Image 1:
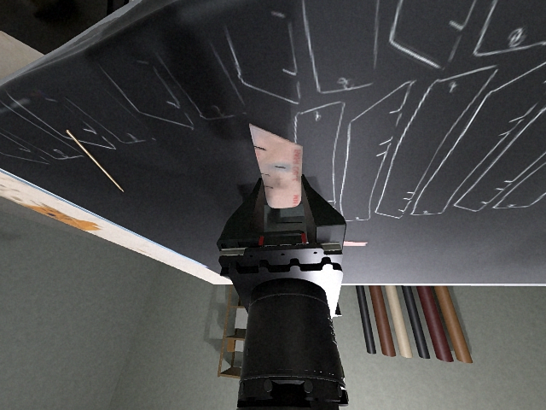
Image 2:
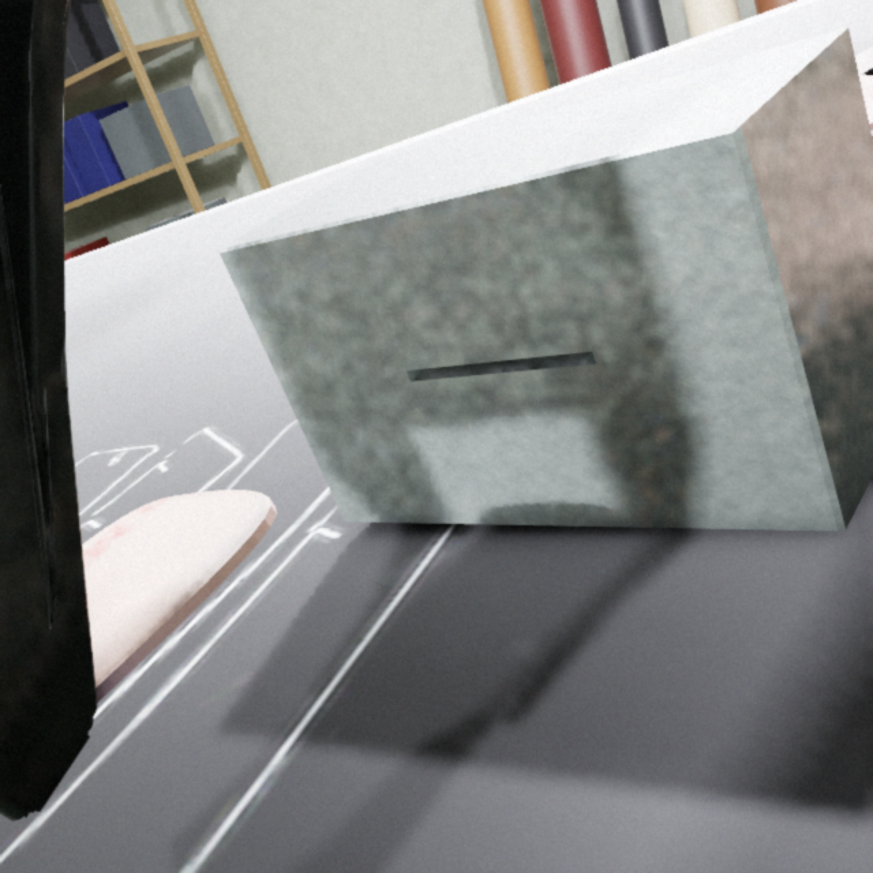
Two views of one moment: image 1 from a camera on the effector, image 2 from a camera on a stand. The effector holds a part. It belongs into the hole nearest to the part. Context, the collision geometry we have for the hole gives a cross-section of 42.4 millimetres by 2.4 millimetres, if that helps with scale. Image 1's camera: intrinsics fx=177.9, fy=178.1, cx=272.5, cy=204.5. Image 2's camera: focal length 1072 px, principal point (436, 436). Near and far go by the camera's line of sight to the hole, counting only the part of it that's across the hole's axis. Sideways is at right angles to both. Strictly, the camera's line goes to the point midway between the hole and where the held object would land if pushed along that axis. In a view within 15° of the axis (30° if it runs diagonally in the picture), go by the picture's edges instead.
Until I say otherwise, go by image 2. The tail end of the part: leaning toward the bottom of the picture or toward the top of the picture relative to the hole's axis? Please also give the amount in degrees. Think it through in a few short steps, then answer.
Leading end at (210, 495)
20 mm back along its center line: (111, 591)
If it were straight, that would be at (103, 581)
The difference has a component of 12.4 px toward the bottom of the picture
At about 7.86 px/mm, that's 12.4 / 7.86 = 1.6 mm
Its tail end leans asin(1.6 / 20) = 5° that way, so its leading end points toward the top of the picture
Final answer: 5 degrees down

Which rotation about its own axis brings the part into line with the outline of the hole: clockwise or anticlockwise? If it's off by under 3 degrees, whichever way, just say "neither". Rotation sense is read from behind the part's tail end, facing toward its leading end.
Clockwise
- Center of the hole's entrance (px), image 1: (288, 222)
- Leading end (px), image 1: (285, 207)
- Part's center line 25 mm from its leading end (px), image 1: (282, 193)
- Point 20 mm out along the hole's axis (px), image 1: (287, 216)
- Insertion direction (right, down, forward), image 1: [0.18, 0.57, 0.81]
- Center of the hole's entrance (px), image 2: (494, 367)
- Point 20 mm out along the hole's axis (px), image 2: (435, 422)
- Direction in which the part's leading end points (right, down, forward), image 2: [0.50, -0.58, 0.64]
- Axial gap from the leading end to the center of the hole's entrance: 64.1 mm
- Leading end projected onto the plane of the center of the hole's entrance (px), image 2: (453, 299)
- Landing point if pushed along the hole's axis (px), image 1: (290, 230)

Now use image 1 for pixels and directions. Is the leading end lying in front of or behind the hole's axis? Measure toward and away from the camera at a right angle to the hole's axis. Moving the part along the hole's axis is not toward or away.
In front

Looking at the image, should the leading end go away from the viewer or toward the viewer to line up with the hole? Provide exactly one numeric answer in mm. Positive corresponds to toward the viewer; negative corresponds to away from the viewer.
-14.5
